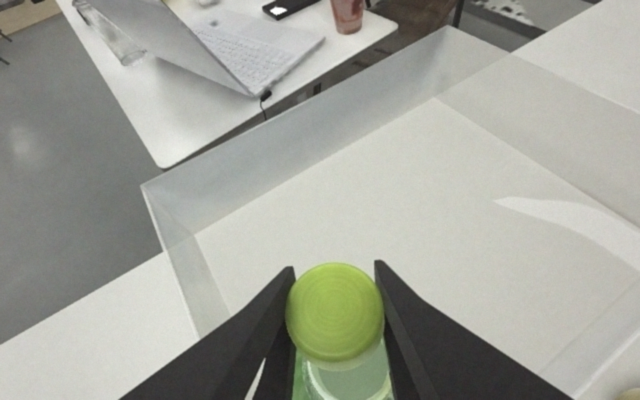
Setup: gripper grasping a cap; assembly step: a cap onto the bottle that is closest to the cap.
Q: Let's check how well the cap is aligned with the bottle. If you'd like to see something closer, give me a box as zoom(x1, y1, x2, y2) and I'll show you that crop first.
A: zoom(260, 170, 490, 400)
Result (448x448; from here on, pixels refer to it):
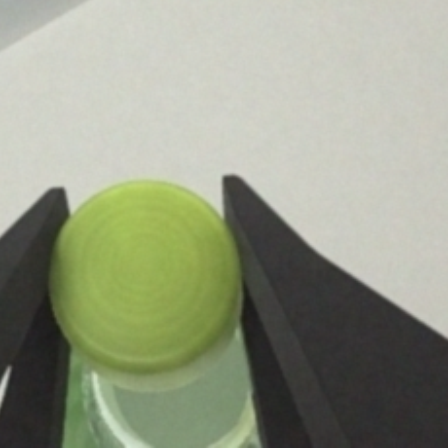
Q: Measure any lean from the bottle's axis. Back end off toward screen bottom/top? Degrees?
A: Toward screen top, 5°
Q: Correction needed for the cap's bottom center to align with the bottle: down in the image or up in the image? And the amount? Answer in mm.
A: Down, 10 mm
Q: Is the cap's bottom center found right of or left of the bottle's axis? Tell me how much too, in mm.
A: Left, 3 mm
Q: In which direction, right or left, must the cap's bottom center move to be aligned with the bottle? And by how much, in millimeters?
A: Right, 3 mm
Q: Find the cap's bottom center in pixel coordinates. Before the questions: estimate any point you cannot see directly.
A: (149, 289)
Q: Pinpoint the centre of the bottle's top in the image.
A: (174, 357)
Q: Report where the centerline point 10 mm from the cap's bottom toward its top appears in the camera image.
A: (143, 268)
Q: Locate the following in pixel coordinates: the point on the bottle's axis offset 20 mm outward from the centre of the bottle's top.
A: (166, 335)
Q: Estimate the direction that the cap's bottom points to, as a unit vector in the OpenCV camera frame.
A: [0.13, 0.63, 0.76]
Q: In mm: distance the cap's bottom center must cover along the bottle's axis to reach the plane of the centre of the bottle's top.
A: Can't tell exactly when looking along the axis: roughly 0 to 6 mm. A side view would help.
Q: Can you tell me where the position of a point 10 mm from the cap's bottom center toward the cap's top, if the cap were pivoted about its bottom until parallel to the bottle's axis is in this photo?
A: (143, 274)
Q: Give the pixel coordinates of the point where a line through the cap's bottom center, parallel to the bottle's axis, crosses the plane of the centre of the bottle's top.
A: (150, 294)
